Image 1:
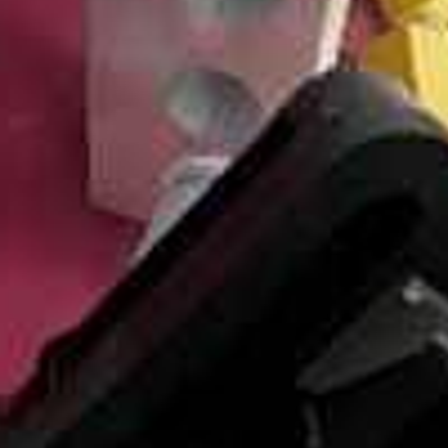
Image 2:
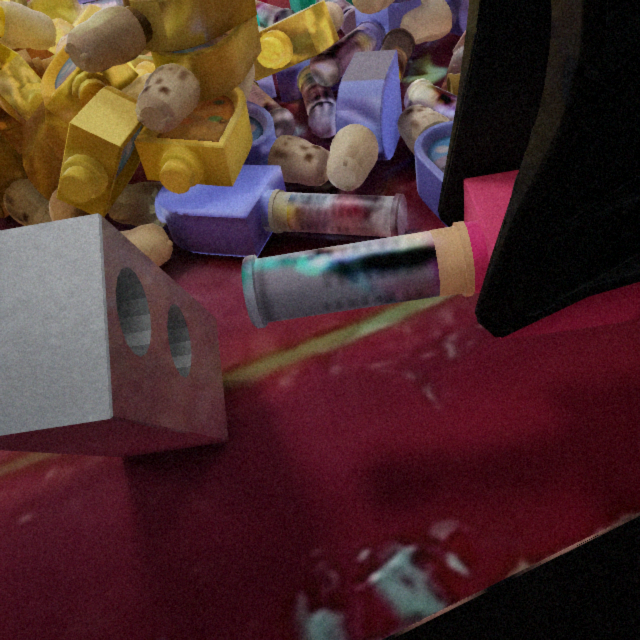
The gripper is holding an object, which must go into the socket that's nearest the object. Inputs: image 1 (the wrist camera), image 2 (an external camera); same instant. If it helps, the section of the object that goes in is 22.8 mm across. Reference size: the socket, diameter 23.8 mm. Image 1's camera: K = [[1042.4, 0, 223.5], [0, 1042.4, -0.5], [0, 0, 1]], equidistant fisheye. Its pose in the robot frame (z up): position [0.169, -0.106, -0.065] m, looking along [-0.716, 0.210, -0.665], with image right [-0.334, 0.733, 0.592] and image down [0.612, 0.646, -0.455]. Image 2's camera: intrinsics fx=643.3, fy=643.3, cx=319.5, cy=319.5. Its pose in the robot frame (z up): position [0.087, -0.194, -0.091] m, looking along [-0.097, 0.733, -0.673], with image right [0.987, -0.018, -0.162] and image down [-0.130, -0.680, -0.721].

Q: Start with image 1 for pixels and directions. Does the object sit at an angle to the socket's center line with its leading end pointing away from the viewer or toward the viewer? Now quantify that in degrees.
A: 0 degrees
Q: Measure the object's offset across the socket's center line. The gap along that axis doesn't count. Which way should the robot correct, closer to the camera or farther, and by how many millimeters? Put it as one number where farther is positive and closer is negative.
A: +7.8 mm
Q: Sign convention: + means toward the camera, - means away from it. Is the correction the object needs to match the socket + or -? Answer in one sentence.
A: The correction is -.
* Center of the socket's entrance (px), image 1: [212, 105]
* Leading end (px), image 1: [223, 191]
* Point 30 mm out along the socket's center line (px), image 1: [165, 210]
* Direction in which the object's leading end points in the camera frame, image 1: [0.31, -0.63, 0.71]
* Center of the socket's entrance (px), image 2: [179, 340]
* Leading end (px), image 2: [249, 292]
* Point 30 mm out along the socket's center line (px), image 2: [270, 326]
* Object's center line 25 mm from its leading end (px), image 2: [327, 280]
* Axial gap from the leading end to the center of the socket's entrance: 25.6 mm
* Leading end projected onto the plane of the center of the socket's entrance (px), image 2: [171, 305]
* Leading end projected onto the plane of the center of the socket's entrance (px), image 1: [259, 100]
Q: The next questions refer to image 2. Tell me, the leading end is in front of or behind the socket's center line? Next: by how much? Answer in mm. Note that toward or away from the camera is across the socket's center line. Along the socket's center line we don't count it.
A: 3.1 mm in front
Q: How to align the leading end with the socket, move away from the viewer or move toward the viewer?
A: Away
